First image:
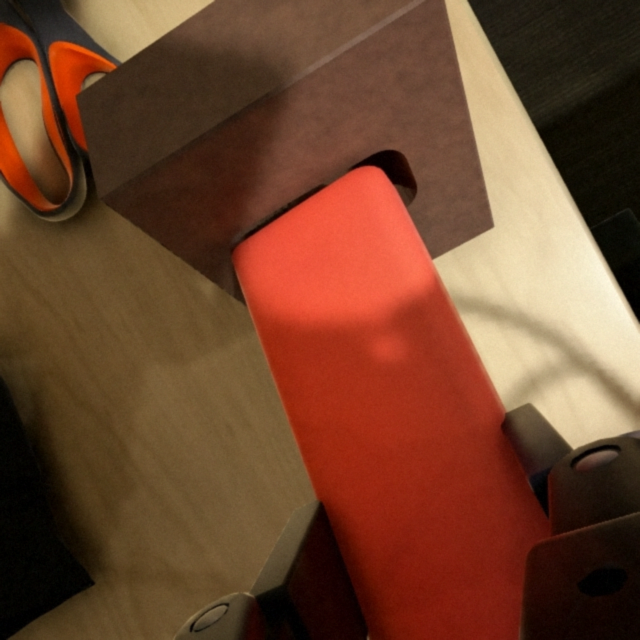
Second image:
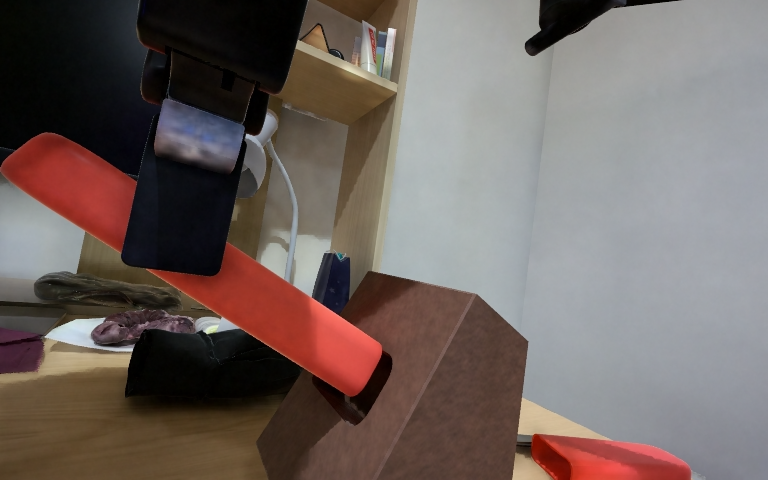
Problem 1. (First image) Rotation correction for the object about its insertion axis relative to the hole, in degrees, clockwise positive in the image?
+6
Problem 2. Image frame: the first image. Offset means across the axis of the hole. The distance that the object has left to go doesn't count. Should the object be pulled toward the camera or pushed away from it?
pushed
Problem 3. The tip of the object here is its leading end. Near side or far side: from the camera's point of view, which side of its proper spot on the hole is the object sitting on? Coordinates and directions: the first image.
Near side
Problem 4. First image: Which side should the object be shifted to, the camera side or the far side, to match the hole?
The far side, 2.3 mm.
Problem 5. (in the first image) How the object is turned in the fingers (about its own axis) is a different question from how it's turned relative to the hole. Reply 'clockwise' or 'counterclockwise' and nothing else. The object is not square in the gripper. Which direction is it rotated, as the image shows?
counterclockwise
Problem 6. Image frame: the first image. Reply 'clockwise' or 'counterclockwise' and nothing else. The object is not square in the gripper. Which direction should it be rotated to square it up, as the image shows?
clockwise
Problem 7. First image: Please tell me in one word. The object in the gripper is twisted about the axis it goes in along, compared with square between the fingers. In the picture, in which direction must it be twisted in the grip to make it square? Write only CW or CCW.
CW
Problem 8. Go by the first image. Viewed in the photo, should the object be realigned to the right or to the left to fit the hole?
Right
